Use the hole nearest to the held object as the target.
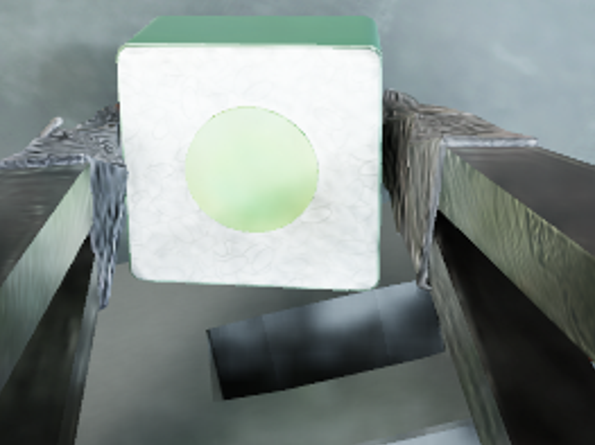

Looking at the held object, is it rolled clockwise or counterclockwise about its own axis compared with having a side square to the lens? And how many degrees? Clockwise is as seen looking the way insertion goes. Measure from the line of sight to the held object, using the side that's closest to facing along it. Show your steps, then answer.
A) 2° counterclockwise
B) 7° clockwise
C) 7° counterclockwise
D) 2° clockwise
Across its leading end, its midline runs from (145, 250) to (377, 260)
Square to the camera, that would run from (143, 256) to (376, 254)
So it's rolled about 7° clockwise
Answer: B
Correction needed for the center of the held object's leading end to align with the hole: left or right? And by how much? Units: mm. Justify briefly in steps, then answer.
Leading end at (259, 255), hole at (332, 335)
Gap along the axis ≈ 14.5 mm
Pushed straight in, it lands at (277, 337)
Its miss has a component of 53.9 px left
Scale that way ≈ 6.22 px/mm
Offset = 53.9 / 6.22 = 8.7 mm
Answer: right, 8.7 mm
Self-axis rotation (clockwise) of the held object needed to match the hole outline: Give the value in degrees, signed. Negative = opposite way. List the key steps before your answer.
Across its leading end, its midline runs from (145, 250) to (377, 260)
Matched to the hole, that would run from (143, 262) to (374, 248)
So it's rolled about 13° clockwise
Answer: -13
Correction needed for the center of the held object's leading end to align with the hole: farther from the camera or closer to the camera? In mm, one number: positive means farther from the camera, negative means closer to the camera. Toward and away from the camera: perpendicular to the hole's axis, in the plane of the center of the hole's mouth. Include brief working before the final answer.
Leading end at (259, 255), hole at (332, 335)
Gap along the axis ≈ 14.5 mm
Pushed straight in, it lands at (277, 337)
Its miss has a component of 8.8 px farther from the camera
Scale that way ≈ 2.91 px/mm
Offset = 8.8 / 2.91 = 3.0 mm
Answer: -3.0
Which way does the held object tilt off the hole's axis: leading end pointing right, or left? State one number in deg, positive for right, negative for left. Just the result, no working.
-11
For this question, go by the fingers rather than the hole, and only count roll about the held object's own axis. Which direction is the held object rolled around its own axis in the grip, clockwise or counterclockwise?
clockwise
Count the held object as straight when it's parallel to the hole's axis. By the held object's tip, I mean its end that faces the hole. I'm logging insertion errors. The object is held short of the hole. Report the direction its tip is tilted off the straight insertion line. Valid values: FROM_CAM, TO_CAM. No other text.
FROM_CAM
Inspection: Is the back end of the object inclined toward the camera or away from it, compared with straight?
The back end is inclined 4° toward the camera.
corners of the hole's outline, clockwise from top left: (204, 328), (432, 276), (485, 344), (214, 406)
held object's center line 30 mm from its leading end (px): (254, 74)
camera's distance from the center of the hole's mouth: 15.6 cm
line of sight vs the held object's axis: 64°
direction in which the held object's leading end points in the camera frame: [0.04, 0.97, 0.25]
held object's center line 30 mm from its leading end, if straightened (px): (218, 75)
